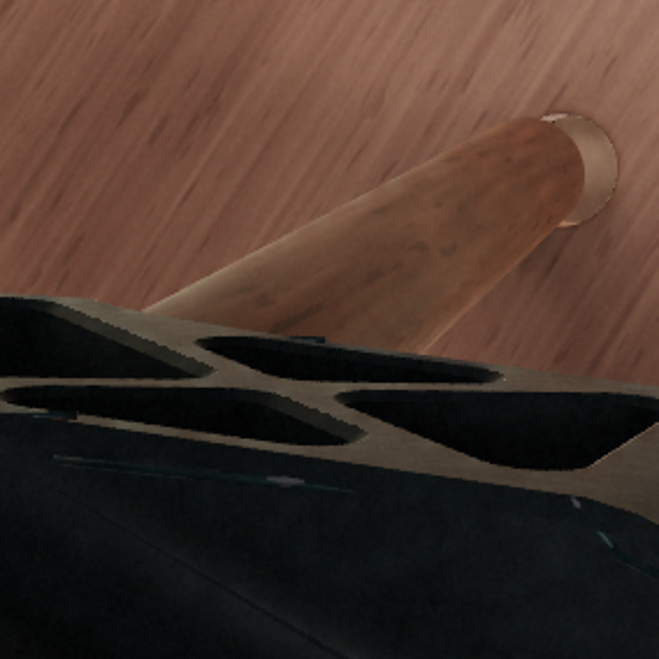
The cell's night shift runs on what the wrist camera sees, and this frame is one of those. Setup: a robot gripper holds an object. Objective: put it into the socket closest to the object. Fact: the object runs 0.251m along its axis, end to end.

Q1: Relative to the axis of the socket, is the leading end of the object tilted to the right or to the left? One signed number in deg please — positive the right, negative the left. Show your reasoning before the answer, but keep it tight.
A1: Leading end at (528, 174)
50 mm back along its center line: (416, 255)
If it were straight, that would be at (408, 184)
The difference has a component of 7.7 px to the right
At about 12.73 px/mm, that's 7.7 / 12.73 = 0.6 mm
Its back end leans asin(0.6 / 50) = 1° that way, so its leading end points to the left
Answer: -1

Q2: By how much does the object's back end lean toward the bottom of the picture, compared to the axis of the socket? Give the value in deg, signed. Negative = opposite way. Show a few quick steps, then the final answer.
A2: Leading end at (528, 174)
50 mm back along its center line: (416, 255)
If it were straight, that would be at (408, 184)
The difference has a component of 71.5 px toward the bottom of the picture
At about 12.93 px/mm, that's 71.5 / 12.93 = 5.5 mm
Its back end leans asin(5.5 / 50) = 6° that way, so its leading end points toward the top of the picture
Answer: 6
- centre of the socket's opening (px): (560, 170)

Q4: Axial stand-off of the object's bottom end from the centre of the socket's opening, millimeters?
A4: Unclear from nearly end-on: about 12 to 35 mm. A look from the side would help.
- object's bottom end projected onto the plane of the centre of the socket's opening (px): (561, 171)
